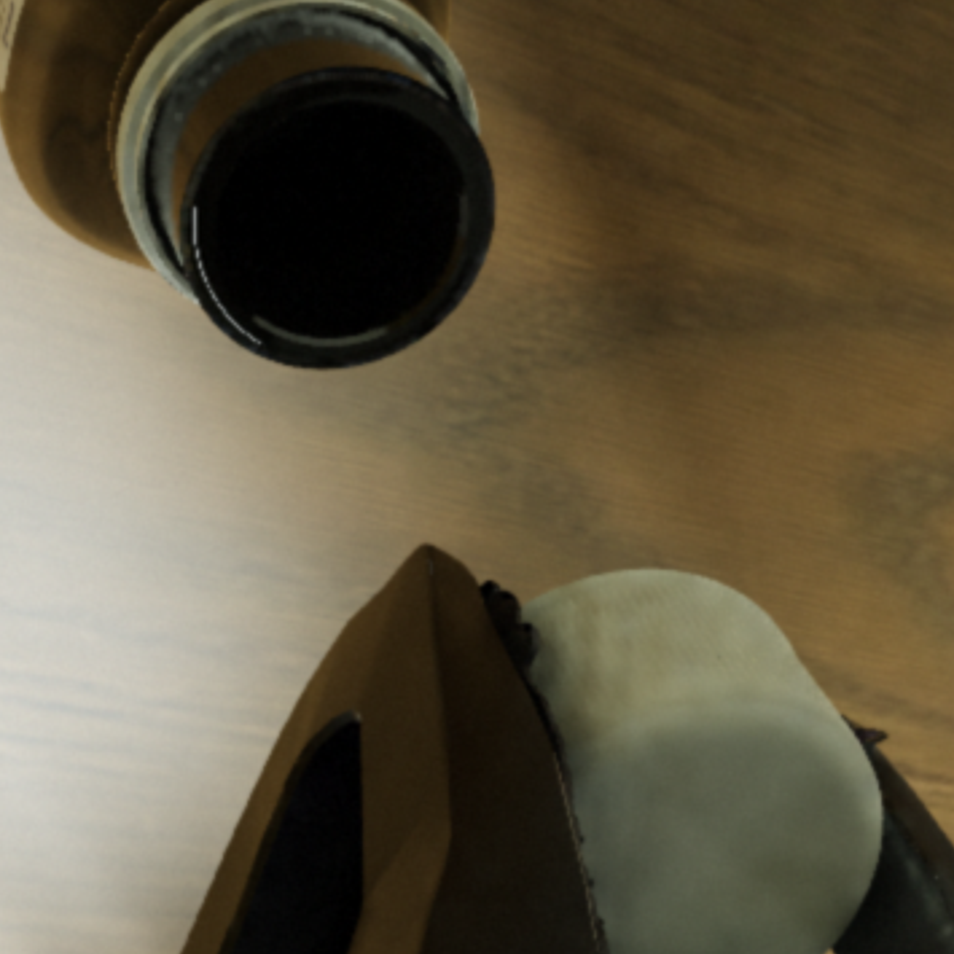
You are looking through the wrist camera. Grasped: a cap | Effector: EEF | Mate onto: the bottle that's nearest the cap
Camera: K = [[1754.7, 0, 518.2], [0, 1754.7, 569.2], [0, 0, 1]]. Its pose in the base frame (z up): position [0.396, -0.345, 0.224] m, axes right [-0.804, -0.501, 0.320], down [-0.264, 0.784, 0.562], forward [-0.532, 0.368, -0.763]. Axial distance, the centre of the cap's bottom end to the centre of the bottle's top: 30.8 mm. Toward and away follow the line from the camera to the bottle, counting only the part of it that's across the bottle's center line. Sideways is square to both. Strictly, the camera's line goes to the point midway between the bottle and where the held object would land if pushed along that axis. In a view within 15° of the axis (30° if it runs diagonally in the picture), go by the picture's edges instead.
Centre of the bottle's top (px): (342, 228)
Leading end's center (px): (611, 747)
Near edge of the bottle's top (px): (265, 91)
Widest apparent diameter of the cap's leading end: 409 px
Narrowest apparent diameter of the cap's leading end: 319 px
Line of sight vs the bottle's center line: 28°
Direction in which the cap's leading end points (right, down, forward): [-0.27, -0.47, 0.84]
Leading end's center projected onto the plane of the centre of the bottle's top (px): (482, 518)
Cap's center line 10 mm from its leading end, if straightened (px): (664, 842)
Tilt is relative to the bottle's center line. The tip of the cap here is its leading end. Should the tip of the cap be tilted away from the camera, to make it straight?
No
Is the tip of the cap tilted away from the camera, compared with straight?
Yes
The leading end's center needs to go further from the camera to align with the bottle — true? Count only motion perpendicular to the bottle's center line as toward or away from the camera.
No
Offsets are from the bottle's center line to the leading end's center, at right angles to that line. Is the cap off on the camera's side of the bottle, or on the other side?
the other side
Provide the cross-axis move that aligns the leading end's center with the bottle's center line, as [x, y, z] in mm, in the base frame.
[24.0, -18.7, 0.0]
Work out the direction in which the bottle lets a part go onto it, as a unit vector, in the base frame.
[0.00, 0.00, -1.00]
